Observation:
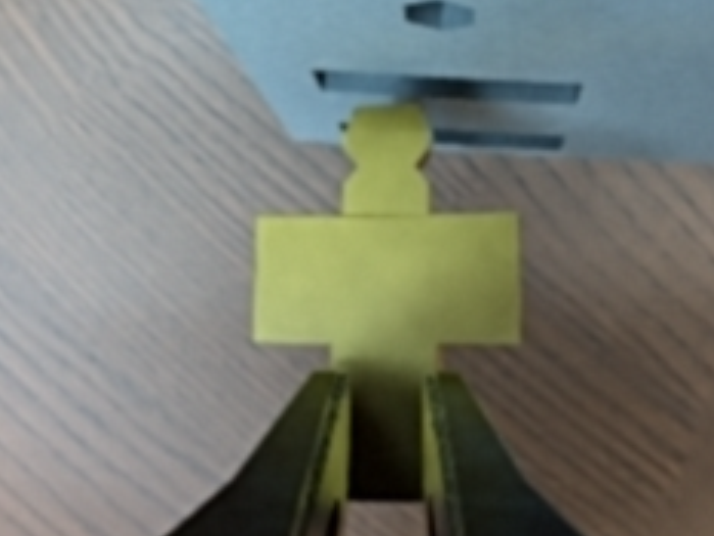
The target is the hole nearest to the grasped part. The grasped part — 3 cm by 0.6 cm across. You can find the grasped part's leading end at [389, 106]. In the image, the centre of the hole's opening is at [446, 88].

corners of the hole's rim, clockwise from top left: [310, 69], [583, 83], [576, 105], [321, 90]
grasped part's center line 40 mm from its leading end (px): [386, 448]
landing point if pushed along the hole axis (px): [391, 82]
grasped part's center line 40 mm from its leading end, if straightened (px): [354, 448]
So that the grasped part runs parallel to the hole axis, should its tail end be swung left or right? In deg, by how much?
left, 5 degrees
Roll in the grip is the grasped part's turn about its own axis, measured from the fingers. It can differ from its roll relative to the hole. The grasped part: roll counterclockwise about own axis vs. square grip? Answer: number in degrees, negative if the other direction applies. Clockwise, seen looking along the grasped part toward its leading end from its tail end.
7
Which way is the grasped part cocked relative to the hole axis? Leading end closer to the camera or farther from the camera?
closer
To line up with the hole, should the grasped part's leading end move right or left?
right
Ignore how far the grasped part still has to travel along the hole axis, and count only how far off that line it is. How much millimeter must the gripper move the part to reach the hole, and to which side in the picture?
6.7 mm to the right
